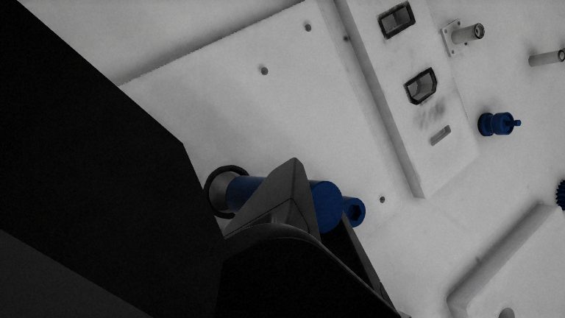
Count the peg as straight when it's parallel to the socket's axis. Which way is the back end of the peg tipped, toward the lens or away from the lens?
Away from the lens
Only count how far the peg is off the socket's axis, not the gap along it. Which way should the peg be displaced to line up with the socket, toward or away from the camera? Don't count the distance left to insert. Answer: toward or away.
toward
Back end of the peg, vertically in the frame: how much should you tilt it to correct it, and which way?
3.4°, down
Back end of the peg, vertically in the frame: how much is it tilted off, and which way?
3.4°, up
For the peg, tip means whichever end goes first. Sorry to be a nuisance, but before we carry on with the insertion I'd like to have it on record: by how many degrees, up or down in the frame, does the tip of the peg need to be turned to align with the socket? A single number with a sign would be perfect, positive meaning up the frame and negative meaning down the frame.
+3.4°
